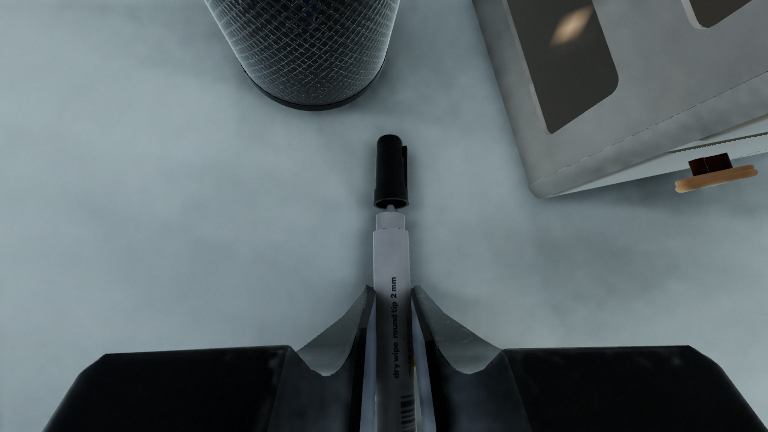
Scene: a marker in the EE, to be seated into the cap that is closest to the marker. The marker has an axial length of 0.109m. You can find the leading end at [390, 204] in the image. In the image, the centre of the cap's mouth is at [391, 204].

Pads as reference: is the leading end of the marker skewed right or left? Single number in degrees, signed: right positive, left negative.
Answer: 0.1
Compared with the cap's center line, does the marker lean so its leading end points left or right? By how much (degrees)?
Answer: 0.0°
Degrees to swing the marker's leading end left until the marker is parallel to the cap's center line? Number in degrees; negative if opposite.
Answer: 0.0
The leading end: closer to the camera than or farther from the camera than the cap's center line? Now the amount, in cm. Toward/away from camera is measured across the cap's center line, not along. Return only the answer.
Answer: closer, 0.16 cm
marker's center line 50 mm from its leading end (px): [393, 320]
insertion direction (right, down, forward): [-0.02, -0.96, 0.29]
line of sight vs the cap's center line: 71.3°
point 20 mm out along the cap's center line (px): [392, 247]
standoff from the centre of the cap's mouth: 0.07 cm
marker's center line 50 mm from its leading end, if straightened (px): [393, 320]
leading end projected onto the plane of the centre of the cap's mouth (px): [390, 203]
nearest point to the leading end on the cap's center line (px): [391, 205]
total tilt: 0.1°
